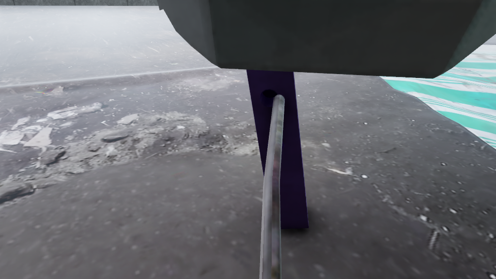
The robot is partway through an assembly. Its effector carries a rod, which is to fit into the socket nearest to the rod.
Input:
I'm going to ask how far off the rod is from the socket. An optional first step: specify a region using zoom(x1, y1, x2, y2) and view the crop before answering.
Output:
zoom(240, 50, 340, 150)
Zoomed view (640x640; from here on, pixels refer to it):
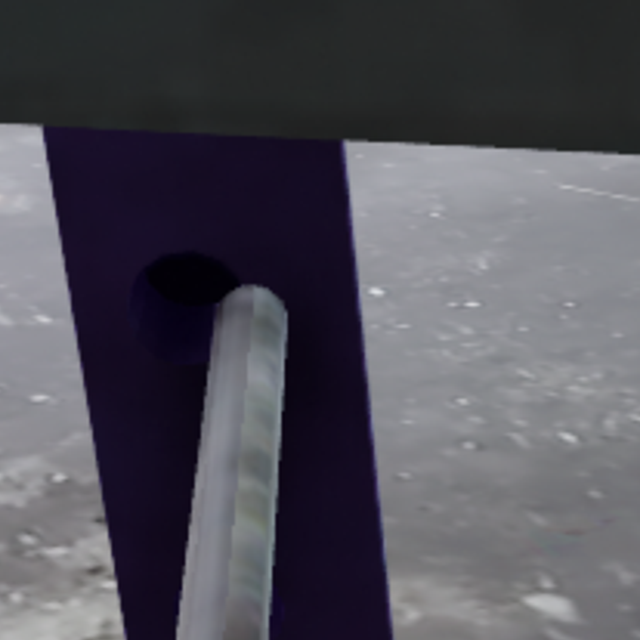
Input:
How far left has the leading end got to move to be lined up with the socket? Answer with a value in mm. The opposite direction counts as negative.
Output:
6.7
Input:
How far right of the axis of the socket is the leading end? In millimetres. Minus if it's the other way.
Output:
6.7
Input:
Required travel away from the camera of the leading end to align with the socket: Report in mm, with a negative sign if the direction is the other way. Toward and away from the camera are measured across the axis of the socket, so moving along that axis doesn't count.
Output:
1.1
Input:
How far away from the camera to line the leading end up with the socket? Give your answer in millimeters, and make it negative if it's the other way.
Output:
1.1
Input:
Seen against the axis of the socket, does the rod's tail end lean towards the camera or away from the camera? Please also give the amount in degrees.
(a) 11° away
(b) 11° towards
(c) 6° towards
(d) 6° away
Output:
a
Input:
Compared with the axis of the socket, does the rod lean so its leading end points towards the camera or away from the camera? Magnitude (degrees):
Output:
Towards, 11°
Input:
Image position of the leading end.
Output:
[251, 307]
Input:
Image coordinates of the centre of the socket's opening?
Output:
[186, 309]
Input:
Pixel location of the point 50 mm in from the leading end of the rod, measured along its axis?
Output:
[233, 605]
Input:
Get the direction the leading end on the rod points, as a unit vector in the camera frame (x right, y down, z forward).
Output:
[0.11, -0.61, 0.79]
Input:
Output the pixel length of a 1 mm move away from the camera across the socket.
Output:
9.1
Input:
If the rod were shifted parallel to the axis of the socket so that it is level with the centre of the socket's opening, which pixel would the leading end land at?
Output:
[251, 306]
